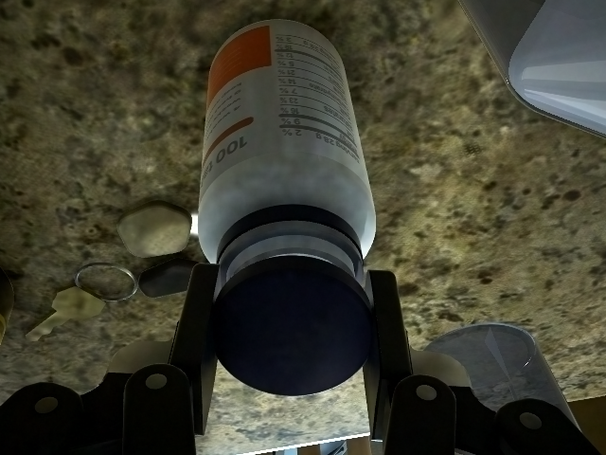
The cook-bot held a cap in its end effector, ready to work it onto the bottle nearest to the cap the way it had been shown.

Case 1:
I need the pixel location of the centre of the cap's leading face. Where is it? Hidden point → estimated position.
(292, 321)

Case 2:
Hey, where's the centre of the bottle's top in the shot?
(291, 292)

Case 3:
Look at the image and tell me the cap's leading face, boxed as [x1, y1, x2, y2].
[213, 254, 372, 379]

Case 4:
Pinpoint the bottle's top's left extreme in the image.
(225, 297)

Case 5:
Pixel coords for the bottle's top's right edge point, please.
(357, 288)

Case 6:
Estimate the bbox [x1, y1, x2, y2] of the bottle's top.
[226, 247, 356, 332]

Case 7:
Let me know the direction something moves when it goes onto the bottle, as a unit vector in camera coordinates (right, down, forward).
[-0.06, -0.70, 0.71]

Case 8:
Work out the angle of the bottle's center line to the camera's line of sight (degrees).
50

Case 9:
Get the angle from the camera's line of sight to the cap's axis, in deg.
40

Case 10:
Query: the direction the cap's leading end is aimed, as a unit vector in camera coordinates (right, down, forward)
[0.00, -0.52, 0.86]

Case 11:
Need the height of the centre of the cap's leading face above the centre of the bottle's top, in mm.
9.4

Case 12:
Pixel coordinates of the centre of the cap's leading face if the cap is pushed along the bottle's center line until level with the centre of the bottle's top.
(290, 291)

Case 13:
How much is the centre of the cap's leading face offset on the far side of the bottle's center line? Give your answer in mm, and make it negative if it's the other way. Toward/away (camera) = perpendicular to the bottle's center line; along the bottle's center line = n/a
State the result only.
-0.6

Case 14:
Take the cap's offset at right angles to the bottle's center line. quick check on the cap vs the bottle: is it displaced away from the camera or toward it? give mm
toward the camera, 0.6 mm

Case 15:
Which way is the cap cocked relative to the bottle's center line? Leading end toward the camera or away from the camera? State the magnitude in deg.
13 degrees away

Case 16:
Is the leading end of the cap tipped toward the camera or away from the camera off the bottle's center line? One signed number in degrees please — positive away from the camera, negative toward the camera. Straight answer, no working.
13

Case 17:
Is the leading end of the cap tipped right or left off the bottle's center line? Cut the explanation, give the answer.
Right

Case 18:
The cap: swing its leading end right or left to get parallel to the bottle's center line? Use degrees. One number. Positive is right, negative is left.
-3
